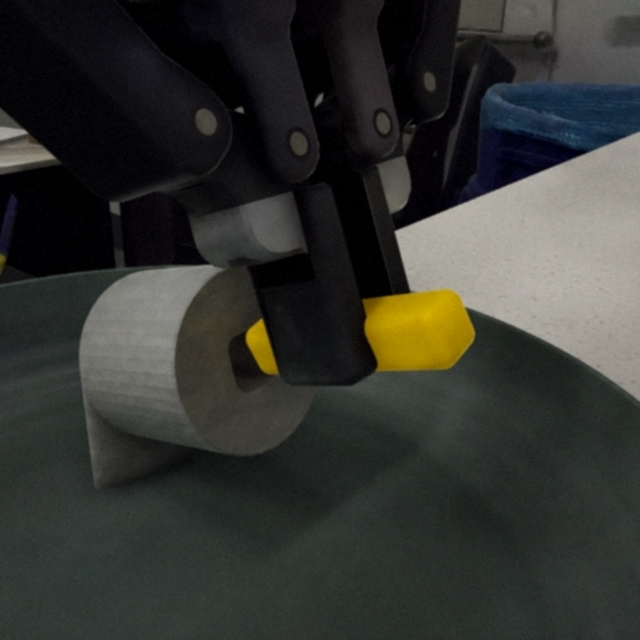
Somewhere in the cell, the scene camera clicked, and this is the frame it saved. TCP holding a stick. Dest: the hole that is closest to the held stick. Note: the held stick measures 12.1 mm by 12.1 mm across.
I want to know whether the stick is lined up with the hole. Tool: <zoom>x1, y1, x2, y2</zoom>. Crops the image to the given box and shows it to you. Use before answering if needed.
<zoom>170, 200, 420, 450</zoom>
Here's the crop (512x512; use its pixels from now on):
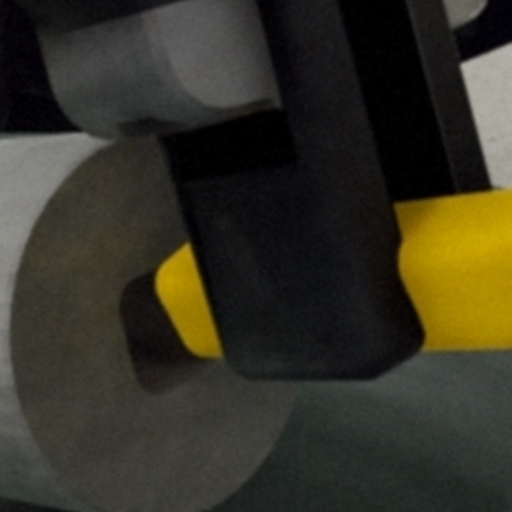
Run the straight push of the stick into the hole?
No. Tilt the stick's rear end 4 degrees down in the image, pivoting on its leading end. Turn it 14 degrees clockwise, as seen from its rear end. Move the stick 4 mm down in the image and 3 mm farther from the camera. Then push it straight in.
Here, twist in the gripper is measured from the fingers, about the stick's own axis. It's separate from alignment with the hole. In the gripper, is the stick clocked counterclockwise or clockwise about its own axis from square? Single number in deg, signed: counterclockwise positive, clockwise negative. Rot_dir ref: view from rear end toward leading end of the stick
+14
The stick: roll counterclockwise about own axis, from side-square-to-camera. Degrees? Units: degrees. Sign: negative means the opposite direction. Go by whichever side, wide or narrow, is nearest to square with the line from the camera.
+30
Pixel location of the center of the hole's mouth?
(173, 325)
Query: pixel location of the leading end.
(195, 292)
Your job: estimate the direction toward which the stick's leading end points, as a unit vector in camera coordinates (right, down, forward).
[-0.69, 0.07, 0.72]
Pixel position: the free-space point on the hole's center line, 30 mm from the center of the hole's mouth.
(364, 336)
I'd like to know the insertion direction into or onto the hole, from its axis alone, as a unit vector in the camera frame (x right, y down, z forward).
[-0.71, 0.00, 0.70]
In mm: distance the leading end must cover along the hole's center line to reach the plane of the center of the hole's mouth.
8 mm
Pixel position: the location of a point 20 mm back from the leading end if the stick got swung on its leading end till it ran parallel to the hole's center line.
(325, 296)
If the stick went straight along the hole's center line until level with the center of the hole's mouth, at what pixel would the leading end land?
(151, 290)
